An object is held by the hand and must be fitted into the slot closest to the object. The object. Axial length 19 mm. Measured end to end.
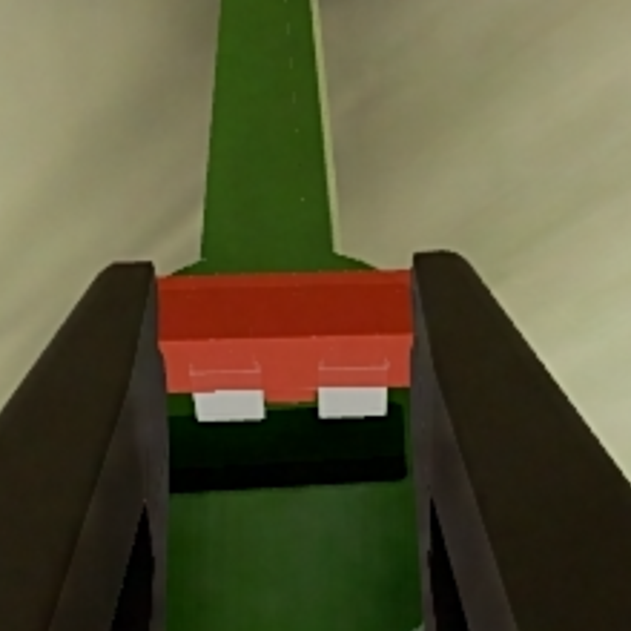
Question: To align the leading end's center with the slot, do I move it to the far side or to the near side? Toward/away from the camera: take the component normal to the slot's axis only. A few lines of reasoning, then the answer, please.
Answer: Leading end at (291, 414), slot at (267, 448)
Gap along the axis ≈ 1.1 mm
Pushed straight in, it lands at (293, 420)
Its miss has a component of 18.4 px to the far side
Scale that way ≈ 13.26 px/mm
Offset = 18.4 / 13.26 = 1.4 mm
So: Near side

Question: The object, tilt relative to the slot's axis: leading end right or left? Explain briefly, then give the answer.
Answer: Leading end at (291, 414)
10 mm back along its center line: (288, 361)
If it were straight, that would be at (276, 362)
The difference has a component of 11.9 px right
At about 14.9 px/mm, that's 11.9 / 14.9 = 0.8 mm
Its rear end leans asin(0.8 / 10) = 5° that way, so its leading end points left
So: Left

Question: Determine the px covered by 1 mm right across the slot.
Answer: 14.0

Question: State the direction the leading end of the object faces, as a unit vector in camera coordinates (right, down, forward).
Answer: [-0.01, 0.56, 0.83]

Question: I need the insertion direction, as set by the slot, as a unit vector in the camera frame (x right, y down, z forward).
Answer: [0.08, 0.56, 0.83]

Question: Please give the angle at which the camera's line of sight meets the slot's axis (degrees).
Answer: 20°
